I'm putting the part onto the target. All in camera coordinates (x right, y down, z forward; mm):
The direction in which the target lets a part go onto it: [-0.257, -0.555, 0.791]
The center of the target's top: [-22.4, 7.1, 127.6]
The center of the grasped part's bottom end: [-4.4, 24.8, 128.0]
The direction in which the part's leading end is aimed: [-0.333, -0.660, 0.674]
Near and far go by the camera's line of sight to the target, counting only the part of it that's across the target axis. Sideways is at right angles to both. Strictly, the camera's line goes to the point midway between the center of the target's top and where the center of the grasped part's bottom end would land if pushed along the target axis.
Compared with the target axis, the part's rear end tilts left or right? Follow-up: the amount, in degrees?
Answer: 3.6° right
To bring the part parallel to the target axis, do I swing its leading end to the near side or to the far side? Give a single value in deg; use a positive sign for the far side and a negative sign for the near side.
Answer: +9.4
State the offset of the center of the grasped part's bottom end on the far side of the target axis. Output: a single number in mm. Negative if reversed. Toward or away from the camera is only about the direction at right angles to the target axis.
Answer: +16.6
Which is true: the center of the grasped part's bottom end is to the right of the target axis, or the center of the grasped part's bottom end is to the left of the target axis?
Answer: right
